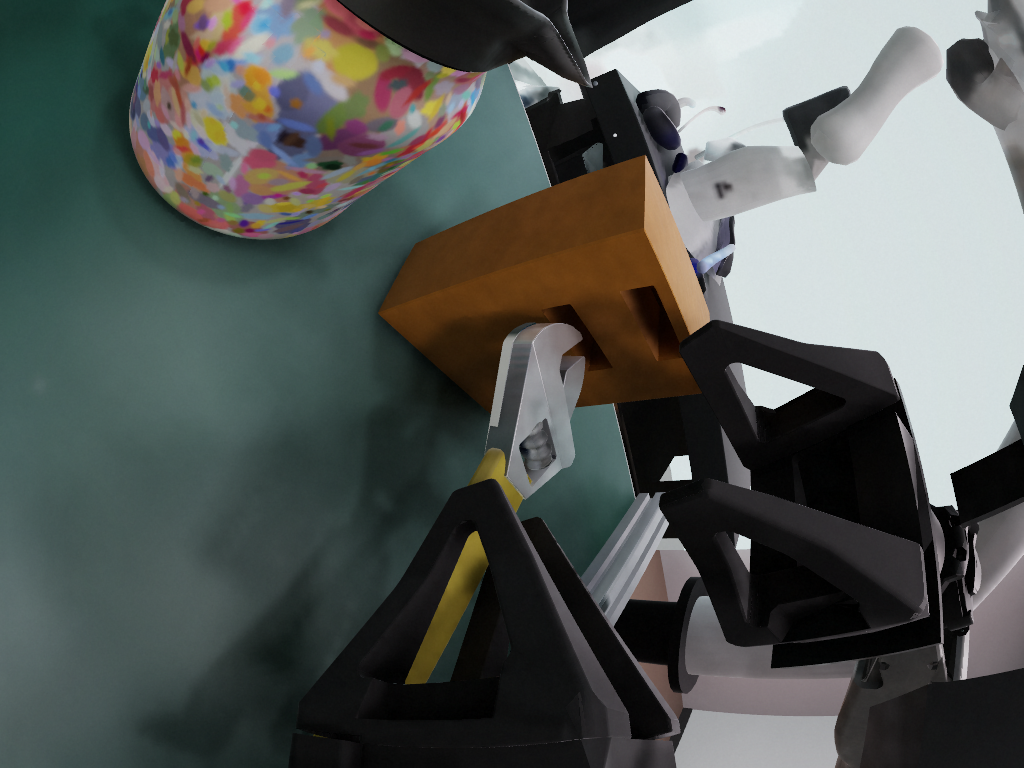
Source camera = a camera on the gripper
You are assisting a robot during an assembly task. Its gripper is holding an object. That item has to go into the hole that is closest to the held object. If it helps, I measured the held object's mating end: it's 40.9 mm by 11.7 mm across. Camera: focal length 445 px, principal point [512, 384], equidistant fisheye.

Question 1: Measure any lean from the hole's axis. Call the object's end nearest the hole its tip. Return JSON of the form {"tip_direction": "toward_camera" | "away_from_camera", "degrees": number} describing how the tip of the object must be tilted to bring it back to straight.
{"tip_direction": "toward_camera", "degrees": 3}
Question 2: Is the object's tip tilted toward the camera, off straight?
No.
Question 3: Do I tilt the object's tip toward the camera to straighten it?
Yes.
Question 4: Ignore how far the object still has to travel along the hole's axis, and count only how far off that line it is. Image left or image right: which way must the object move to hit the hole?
Image right
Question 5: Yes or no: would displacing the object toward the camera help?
No
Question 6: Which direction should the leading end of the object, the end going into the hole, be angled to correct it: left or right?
left
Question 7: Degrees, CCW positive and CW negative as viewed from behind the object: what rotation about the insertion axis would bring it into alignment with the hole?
4°
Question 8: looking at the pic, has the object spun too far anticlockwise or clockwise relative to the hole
clockwise
